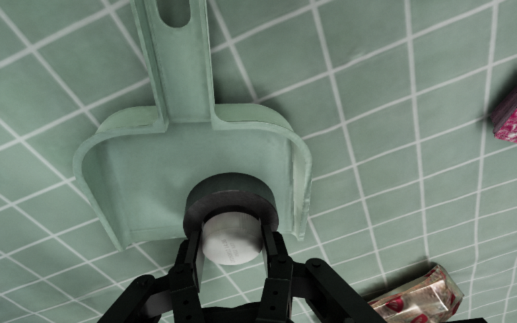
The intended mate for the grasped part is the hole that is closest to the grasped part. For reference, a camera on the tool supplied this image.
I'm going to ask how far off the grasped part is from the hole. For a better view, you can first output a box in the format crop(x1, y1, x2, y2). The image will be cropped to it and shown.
crop(140, 140, 270, 270)
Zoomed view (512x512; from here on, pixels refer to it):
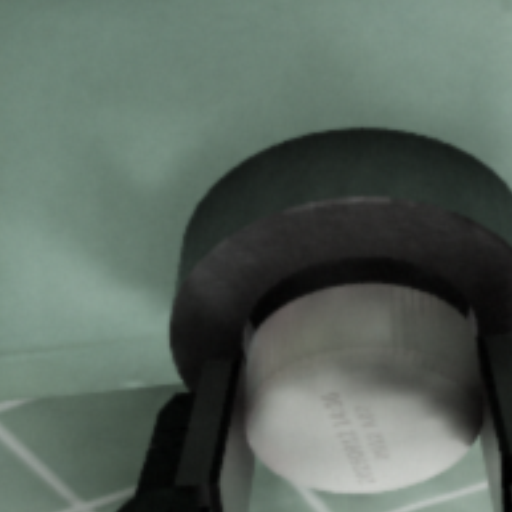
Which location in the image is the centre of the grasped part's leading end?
(363, 356)
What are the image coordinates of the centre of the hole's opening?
(361, 341)
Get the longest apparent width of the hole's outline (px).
234 px
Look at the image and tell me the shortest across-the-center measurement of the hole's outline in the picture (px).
159 px
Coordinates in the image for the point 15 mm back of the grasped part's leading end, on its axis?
(365, 428)
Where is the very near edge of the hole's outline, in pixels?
(359, 256)
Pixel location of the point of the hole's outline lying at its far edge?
(363, 417)
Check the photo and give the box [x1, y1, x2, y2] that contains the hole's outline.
[243, 256, 476, 417]
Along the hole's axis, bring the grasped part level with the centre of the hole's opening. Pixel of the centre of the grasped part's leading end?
(363, 341)
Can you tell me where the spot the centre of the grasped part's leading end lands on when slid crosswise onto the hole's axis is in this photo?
(361, 357)
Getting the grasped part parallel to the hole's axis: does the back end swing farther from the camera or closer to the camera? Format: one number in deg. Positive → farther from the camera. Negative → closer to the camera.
-5
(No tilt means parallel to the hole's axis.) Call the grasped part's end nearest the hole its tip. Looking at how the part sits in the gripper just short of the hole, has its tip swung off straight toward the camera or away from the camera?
Its tip has swung 5° toward the camera.
